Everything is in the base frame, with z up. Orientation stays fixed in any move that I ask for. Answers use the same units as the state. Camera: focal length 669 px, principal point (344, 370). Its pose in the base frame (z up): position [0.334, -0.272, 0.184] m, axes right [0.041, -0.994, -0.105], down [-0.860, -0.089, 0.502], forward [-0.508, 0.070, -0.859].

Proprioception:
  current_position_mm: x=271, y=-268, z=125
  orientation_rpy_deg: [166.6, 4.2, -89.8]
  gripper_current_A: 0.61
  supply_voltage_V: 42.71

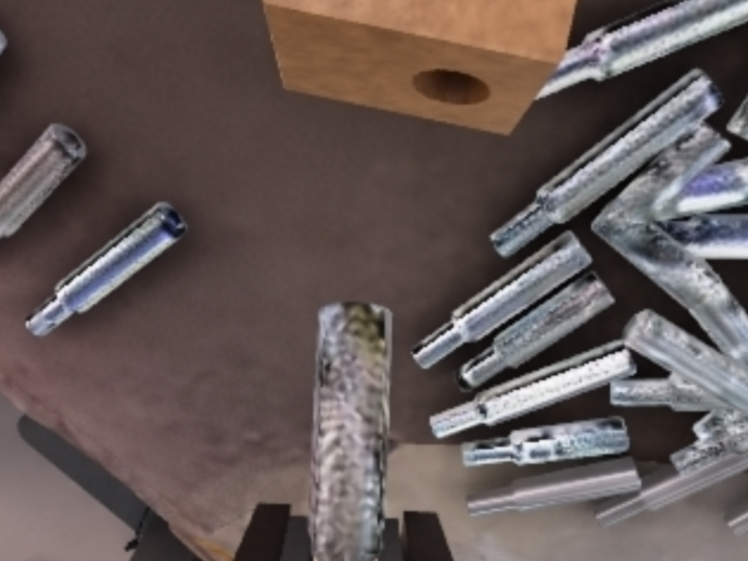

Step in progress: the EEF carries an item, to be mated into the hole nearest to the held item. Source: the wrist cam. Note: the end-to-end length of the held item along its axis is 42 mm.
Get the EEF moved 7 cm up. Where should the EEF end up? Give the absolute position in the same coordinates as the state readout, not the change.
x=271, y=-268, z=195
